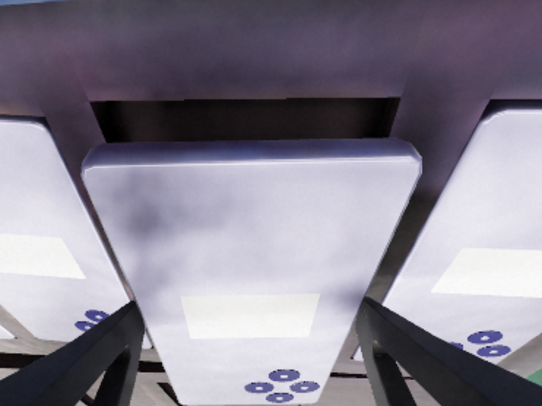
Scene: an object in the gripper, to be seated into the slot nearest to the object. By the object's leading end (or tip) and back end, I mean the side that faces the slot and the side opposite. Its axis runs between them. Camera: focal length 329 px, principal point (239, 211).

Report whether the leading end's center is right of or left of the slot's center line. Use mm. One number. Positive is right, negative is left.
+1

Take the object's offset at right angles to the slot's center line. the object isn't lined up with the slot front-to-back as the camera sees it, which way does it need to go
forward, toward the camera

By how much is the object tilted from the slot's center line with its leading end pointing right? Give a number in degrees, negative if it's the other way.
-5

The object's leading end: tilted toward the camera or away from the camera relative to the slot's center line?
away

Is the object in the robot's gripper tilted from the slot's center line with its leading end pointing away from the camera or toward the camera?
away

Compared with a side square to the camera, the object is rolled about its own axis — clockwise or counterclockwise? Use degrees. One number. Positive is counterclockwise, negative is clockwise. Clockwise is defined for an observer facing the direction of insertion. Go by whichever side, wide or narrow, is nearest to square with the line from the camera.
-1

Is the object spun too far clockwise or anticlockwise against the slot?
clockwise

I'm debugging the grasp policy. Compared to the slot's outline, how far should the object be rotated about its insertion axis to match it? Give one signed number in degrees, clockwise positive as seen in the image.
-2°
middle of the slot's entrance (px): (249, 278)
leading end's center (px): (248, 316)
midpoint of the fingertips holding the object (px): (249, 312)
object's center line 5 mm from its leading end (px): (249, 328)
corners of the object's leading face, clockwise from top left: (84, 140), (416, 134), (315, 387), (181, 389)
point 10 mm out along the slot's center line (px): (248, 300)
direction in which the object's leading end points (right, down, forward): [-0.01, -0.69, 0.73]
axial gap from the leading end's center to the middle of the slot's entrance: 15 mm
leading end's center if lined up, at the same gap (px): (247, 312)
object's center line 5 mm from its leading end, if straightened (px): (248, 328)
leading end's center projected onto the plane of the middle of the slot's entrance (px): (251, 283)
